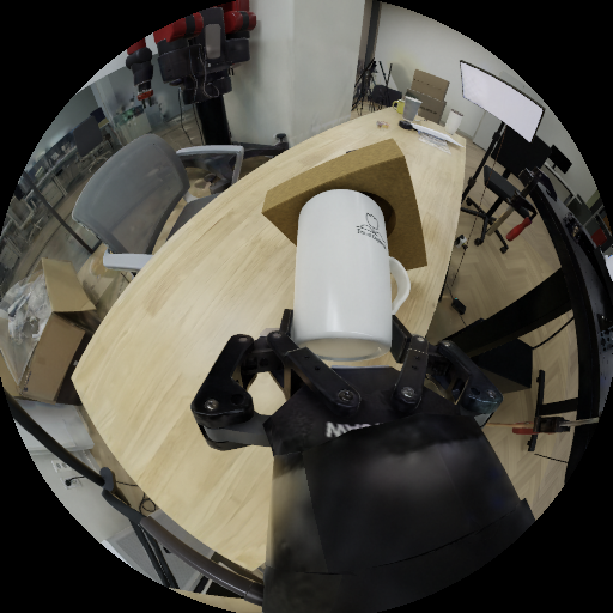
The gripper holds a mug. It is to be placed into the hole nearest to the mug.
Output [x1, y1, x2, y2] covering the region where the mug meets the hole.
[220, 130, 510, 420]
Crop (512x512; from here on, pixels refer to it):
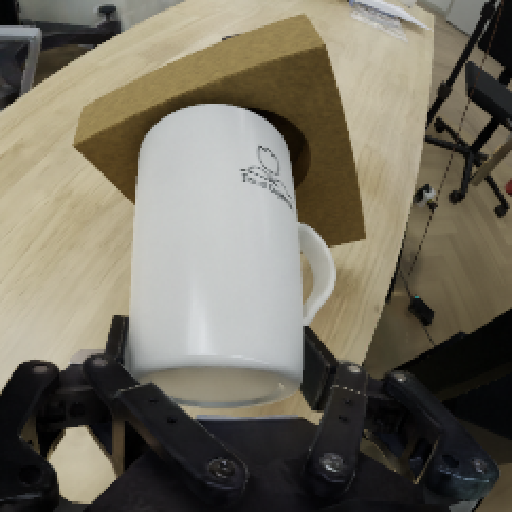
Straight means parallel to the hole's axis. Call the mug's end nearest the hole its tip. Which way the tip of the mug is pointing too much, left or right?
It points too much to the right.
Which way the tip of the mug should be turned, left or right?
It should be turned to the left.
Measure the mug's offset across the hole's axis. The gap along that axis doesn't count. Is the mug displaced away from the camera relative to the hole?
No
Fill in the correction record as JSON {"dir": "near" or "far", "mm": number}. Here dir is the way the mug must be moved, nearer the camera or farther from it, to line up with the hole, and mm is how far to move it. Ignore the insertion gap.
{"dir": "far", "mm": 9.6}
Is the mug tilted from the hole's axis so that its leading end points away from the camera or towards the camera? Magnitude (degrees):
4 degrees away
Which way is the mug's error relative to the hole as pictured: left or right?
Left
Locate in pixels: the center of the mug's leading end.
(214, 164)
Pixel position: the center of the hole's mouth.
(238, 165)
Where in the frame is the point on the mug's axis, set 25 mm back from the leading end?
(215, 196)
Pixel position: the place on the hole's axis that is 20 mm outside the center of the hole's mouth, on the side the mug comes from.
(241, 190)
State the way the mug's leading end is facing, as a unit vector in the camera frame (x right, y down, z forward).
[0.08, -0.89, 0.45]
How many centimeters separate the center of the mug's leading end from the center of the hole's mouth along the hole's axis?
0.73 cm
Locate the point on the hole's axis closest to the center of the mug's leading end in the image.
(239, 174)
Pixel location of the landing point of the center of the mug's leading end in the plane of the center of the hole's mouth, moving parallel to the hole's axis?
(213, 156)
